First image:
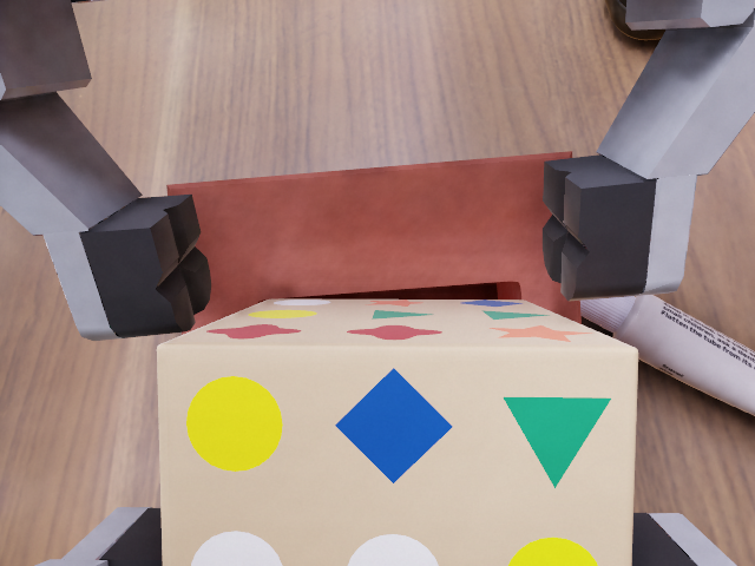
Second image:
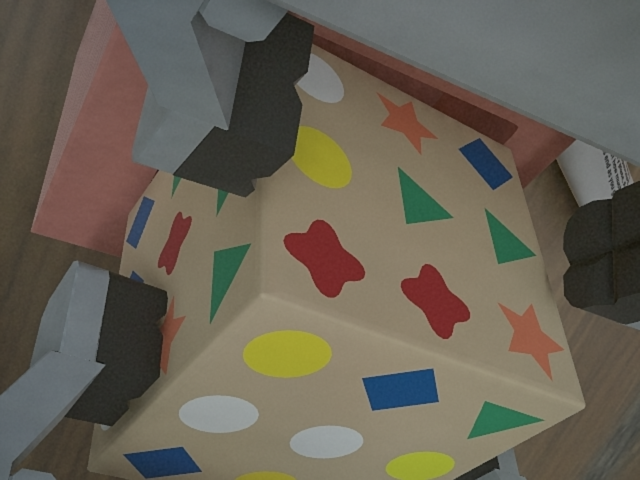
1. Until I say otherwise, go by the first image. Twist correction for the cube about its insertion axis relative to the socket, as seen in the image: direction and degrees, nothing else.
counterclockwise 4°
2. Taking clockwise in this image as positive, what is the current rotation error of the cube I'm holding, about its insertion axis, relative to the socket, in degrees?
+4°
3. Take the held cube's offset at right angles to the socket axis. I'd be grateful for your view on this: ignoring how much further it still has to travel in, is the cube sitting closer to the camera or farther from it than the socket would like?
farther
